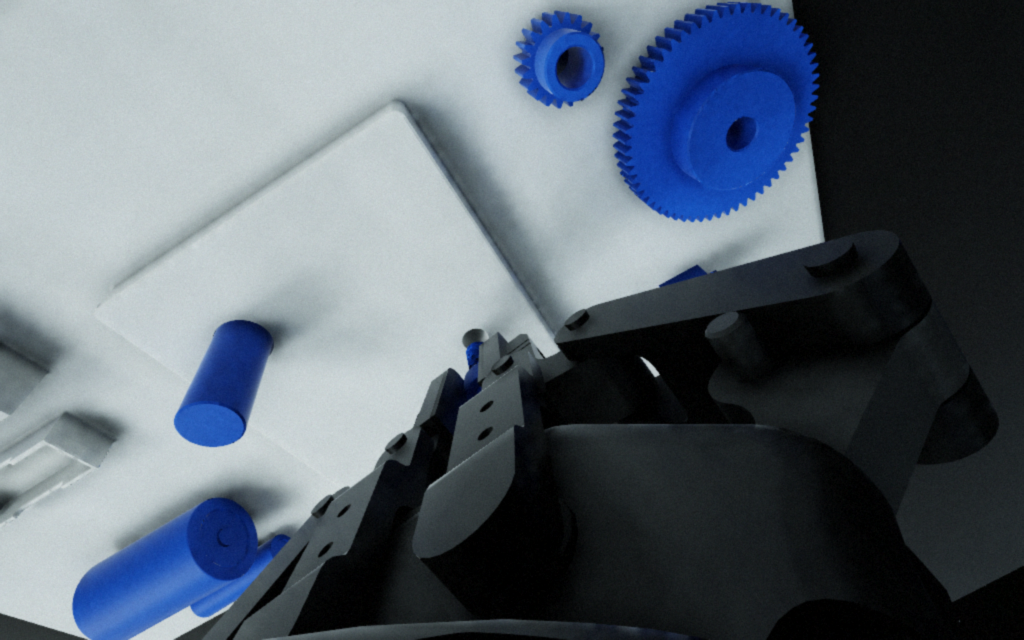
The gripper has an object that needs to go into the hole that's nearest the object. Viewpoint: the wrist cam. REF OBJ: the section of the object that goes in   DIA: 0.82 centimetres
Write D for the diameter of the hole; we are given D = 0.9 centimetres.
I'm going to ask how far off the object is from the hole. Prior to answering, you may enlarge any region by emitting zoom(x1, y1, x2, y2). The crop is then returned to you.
zoom(410, 290, 510, 390)
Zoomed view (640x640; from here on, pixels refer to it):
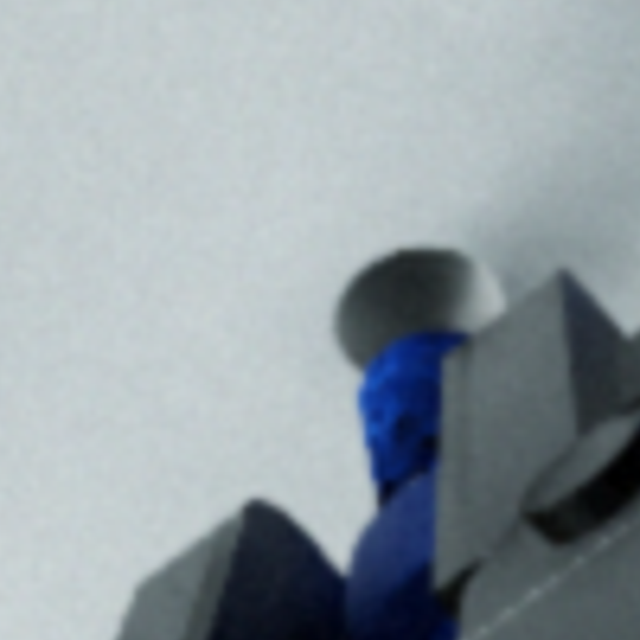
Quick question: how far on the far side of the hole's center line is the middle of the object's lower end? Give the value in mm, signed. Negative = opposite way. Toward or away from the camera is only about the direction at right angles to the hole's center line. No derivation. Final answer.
0
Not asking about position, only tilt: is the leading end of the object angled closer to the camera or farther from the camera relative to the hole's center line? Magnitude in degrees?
13° farther
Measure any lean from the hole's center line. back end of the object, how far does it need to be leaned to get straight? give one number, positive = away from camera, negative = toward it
+13°
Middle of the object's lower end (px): x=435, y=395
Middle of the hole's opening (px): x=419, y=317
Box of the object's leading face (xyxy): [357, 324, 512, 464]
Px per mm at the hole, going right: 18.5
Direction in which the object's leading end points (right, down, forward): [-0.17, -0.37, 0.91]
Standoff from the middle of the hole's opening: 6 mm
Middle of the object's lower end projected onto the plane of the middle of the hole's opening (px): x=417, y=324
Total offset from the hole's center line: 0 mm
